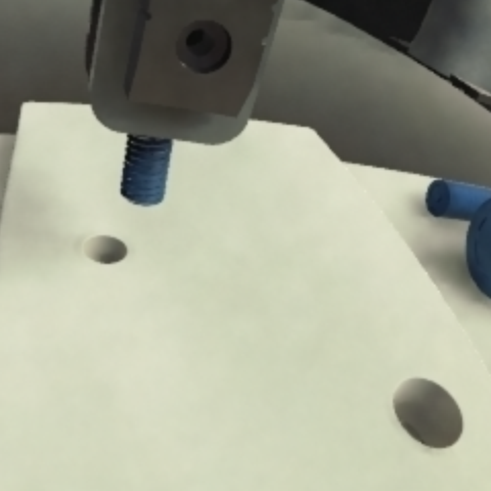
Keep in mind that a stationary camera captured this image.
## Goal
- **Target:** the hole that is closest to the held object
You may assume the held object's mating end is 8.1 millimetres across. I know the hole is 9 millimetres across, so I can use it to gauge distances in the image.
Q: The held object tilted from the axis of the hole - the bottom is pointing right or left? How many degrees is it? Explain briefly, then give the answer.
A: Bottom at [141, 195]
10 mm back along its center line: [149, 144]
If it were straight, that would be at [150, 145]
The difference has a component of 0.5 px left
At about 6.08 px/mm, that's 0.5 / 6.08 = 0.1 mm
Its tail end leans asin(0.1 / 10) = 1° that way, so its bottom points right
Answer: right, 1°
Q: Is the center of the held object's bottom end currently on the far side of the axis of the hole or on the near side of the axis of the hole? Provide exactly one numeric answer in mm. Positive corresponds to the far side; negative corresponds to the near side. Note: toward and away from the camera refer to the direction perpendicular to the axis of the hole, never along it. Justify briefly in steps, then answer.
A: Bottom at [141, 195], hole at [104, 248]
Gap along the axis ≈ 17.7 mm
Pushed straight in, it lands at [129, 270]
Its miss has a component of 17.8 px to the near side
Scale that way ≈ 3.19 px/mm
Offset = 17.8 / 3.19 = 5.6 mm
Answer: -5.6
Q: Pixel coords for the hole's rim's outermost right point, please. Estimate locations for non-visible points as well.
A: [126, 251]
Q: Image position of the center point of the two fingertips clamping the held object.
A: [161, 61]
